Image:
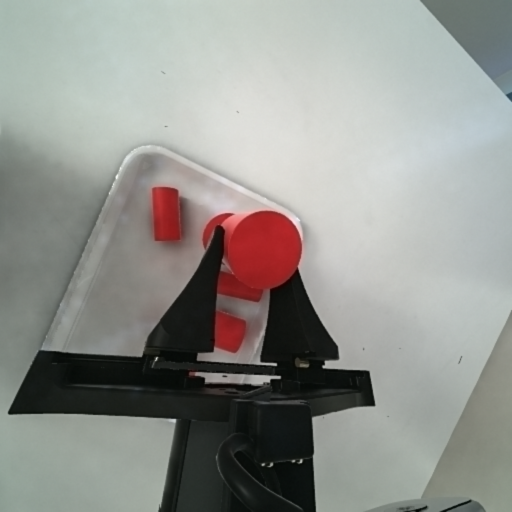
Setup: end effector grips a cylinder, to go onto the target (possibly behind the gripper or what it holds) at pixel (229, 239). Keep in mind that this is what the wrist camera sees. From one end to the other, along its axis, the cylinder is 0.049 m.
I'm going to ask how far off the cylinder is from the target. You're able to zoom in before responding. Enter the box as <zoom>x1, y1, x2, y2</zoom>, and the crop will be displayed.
<zoom>130, 160, 260, 290</zoom>
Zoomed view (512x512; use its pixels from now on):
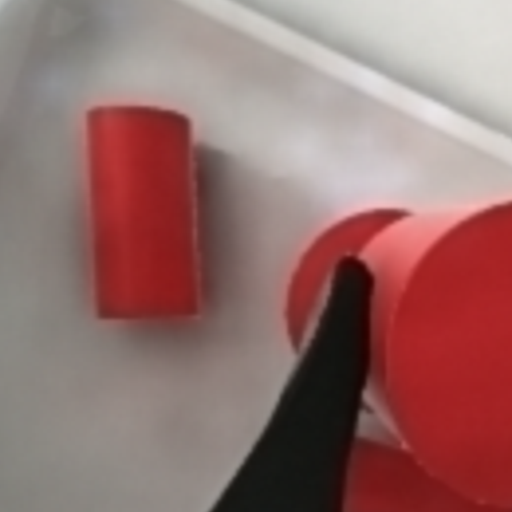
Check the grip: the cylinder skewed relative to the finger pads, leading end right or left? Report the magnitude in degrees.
Right, 1°
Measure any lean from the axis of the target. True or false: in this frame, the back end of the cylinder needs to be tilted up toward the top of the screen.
True
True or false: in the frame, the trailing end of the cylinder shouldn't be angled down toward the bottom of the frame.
True
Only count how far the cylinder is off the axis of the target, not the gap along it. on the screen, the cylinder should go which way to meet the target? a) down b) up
b
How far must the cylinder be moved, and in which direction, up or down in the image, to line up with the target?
2 mm up
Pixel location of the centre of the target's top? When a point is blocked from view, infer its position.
[391, 312]
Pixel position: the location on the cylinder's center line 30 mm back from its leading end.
[498, 342]
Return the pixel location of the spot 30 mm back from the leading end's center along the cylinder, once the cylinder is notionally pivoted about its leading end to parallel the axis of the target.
[478, 326]
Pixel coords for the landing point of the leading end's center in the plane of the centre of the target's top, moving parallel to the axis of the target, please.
[437, 322]
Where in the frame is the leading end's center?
[450, 324]
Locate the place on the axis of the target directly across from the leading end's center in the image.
[399, 312]
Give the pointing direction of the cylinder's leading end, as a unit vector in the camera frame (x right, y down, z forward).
[-0.31, -0.16, 0.94]
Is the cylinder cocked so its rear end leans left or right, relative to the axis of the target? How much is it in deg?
Right, 6°
